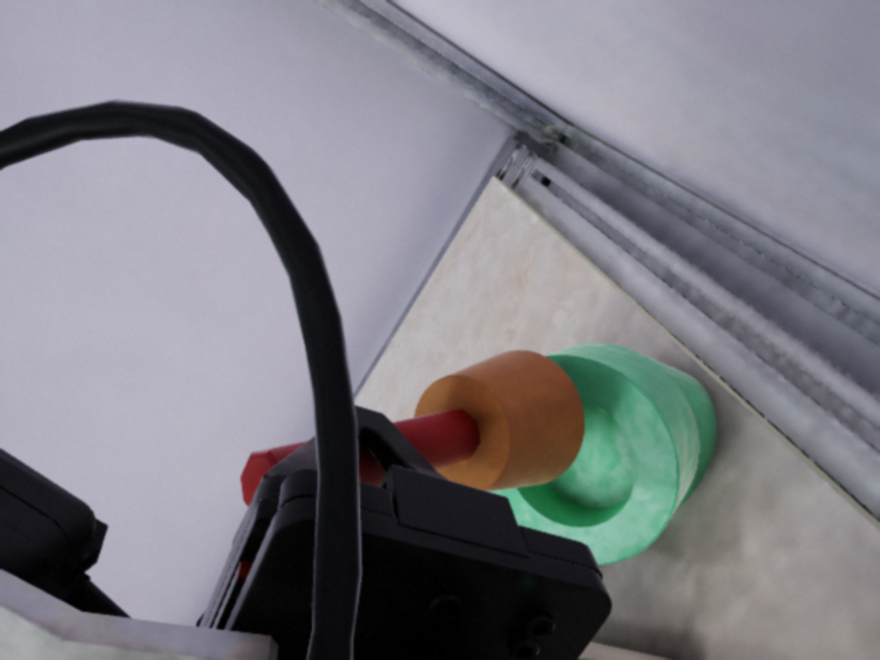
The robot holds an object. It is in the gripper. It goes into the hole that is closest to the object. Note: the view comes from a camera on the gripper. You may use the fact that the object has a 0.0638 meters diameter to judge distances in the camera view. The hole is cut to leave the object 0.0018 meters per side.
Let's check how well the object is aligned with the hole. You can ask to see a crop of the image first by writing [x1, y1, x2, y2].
[300, 200, 700, 600]
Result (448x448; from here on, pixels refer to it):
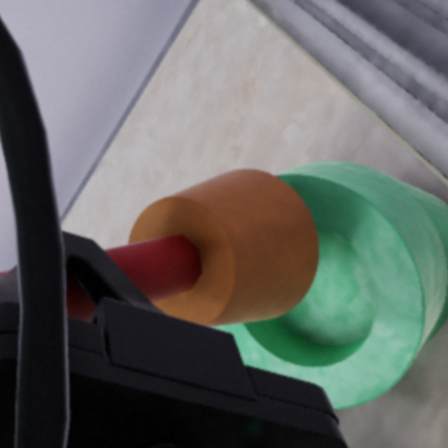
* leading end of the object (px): (248, 244)
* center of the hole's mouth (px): (299, 293)
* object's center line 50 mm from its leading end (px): (181, 262)
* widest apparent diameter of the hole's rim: 157 px
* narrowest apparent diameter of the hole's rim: 134 px
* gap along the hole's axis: 24.9 mm
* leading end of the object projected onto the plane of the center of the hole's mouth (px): (271, 231)
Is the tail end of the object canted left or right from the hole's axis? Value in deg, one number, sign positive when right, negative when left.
-5
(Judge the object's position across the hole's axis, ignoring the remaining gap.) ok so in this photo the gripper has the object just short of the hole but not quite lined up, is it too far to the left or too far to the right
too far to the left
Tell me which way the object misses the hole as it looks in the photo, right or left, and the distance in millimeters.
Left, 14.1 millimeters
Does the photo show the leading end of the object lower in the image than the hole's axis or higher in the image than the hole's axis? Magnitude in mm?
higher, 26.1 mm
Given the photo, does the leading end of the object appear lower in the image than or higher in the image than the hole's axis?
higher
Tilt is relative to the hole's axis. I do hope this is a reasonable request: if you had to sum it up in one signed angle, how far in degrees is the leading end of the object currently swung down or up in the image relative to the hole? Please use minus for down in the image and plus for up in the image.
-5°
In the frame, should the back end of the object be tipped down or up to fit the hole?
down
